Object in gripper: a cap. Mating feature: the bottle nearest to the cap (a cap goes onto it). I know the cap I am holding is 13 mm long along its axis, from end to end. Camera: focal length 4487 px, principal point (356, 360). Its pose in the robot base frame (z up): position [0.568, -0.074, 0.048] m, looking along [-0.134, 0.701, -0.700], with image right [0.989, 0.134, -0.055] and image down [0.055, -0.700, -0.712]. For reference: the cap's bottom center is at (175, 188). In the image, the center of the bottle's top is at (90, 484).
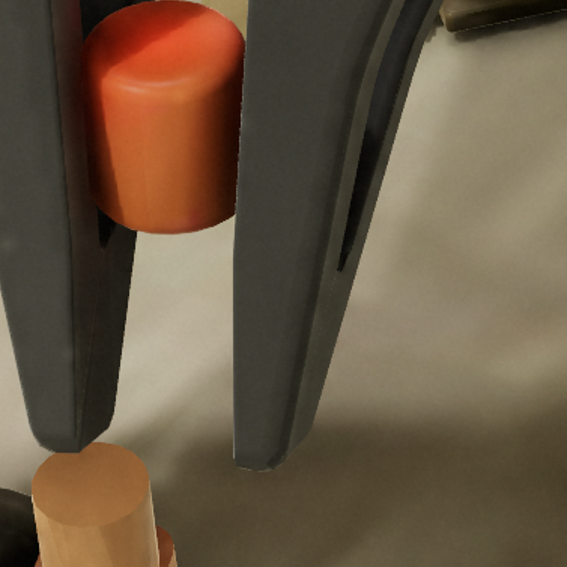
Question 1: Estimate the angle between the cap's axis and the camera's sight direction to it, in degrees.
52°

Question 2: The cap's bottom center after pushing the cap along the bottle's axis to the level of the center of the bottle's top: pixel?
(209, 490)

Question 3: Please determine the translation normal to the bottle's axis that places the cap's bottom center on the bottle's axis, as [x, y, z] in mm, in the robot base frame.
[-9.5, -0.1, 0.0]

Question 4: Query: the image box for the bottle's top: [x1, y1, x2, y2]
[31, 442, 148, 527]

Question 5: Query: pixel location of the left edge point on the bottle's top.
(30, 491)

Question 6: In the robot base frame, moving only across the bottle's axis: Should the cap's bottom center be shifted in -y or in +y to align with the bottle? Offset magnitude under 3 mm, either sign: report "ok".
ok

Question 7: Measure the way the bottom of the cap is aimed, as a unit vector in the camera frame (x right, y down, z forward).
[0.04, 0.76, 0.65]

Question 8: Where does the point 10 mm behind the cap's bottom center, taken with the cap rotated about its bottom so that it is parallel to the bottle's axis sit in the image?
(163, 85)

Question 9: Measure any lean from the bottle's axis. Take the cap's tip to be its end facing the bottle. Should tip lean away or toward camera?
away

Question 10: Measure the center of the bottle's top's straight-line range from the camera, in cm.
35.3 cm

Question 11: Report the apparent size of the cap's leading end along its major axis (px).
172 px

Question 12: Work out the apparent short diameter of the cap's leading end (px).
106 px

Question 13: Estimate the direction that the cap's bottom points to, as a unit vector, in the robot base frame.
[0.00, -0.07, -1.00]

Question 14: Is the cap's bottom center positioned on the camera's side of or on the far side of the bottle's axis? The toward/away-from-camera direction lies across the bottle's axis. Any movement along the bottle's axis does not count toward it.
camera's side

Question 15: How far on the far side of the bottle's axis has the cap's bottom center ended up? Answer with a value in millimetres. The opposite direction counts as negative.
-2

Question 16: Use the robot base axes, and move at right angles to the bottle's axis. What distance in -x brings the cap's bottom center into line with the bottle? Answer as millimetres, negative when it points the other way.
+9

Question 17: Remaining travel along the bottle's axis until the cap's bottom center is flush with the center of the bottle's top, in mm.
32 mm

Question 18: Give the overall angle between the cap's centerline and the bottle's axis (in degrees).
4°
